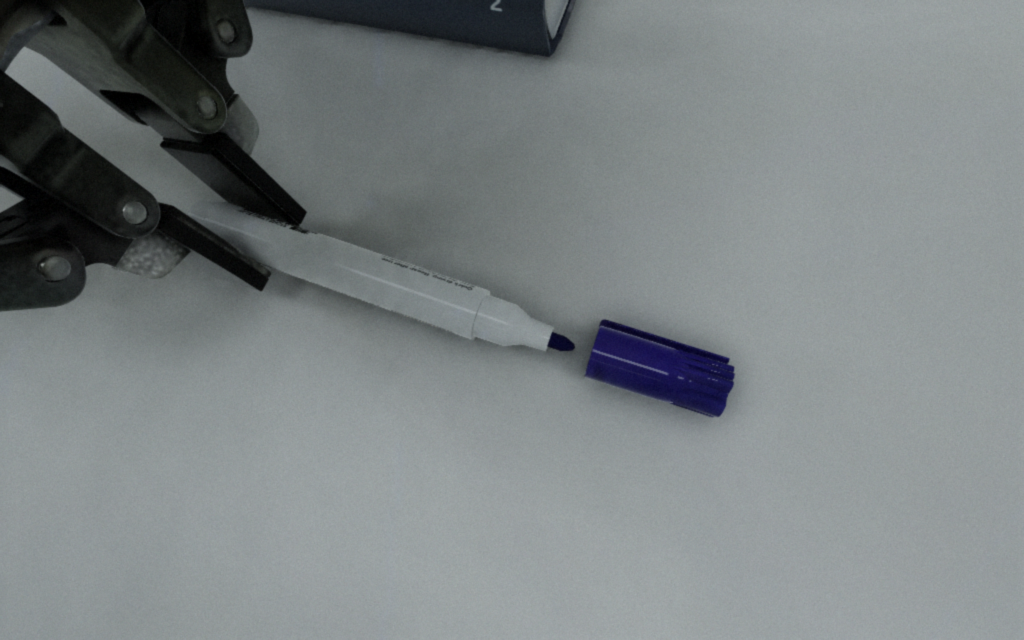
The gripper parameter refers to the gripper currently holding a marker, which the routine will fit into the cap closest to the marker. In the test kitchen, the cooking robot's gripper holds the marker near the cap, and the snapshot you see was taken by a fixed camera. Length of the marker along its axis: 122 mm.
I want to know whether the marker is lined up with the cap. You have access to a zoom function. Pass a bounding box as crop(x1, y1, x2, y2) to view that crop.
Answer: crop(470, 270, 630, 430)
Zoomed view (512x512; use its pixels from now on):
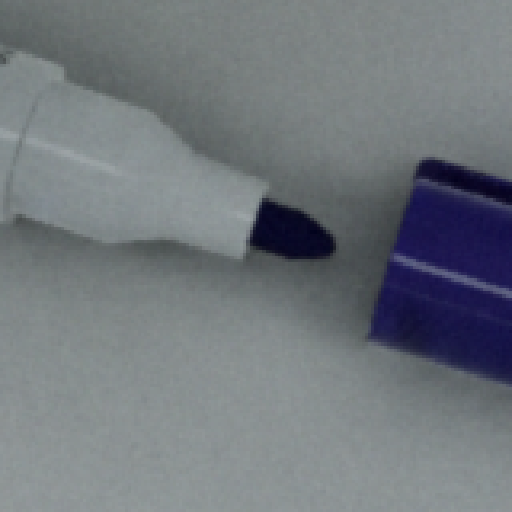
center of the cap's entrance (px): [390, 259]
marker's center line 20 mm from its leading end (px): [123, 175]
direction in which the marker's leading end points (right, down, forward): [0.94, 0.32, -0.12]
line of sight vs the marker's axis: 89 deg
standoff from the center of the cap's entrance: 4.7 mm
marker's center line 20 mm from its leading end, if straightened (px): [123, 182]
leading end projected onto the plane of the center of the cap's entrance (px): [387, 265]
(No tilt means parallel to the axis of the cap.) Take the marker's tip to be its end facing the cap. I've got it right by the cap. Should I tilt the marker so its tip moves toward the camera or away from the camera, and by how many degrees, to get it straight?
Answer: Tip toward the camera, 5°
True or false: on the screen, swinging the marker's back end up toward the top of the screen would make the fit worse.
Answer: True
